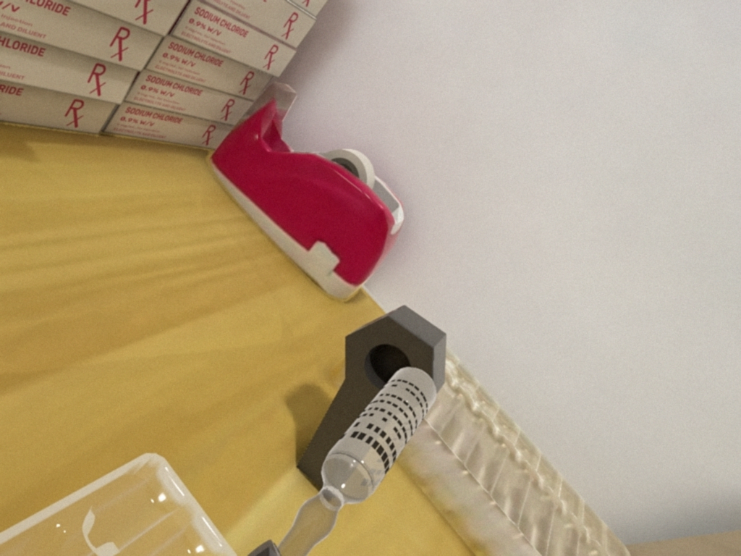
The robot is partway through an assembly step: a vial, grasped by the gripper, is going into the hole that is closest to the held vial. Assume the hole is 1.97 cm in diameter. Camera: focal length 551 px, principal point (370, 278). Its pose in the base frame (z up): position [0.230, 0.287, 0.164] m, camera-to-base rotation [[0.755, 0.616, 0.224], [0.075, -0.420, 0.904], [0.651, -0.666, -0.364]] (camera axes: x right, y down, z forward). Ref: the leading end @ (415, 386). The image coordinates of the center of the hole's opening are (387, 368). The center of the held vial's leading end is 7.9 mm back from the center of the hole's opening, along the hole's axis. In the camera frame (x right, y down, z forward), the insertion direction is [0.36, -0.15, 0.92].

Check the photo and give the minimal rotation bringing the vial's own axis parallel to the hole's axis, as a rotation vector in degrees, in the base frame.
[-13, 5, -4]
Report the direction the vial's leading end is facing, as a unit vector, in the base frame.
[0.31, 0.92, 0.24]
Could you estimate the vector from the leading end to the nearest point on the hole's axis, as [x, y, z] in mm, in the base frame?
[-11.1, 4.6, -7.8]
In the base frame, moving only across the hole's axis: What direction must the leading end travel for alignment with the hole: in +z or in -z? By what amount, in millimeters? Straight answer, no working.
8 mm -z
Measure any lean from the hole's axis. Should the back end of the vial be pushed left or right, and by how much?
Right, 7°
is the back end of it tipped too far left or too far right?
left
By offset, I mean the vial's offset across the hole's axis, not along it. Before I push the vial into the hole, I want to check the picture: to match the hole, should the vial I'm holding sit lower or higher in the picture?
higher
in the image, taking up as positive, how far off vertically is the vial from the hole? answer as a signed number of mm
-3 mm
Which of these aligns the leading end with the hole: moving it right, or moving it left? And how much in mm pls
14 mm left
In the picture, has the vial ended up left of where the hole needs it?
No
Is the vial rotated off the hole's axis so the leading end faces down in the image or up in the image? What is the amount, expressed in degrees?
13° up
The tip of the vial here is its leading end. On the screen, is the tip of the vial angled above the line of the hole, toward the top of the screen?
Yes
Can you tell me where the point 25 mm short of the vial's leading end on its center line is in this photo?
(386, 424)
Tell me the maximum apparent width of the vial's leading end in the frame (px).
48
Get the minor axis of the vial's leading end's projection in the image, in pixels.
36
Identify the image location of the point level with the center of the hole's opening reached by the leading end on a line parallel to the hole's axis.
(421, 379)
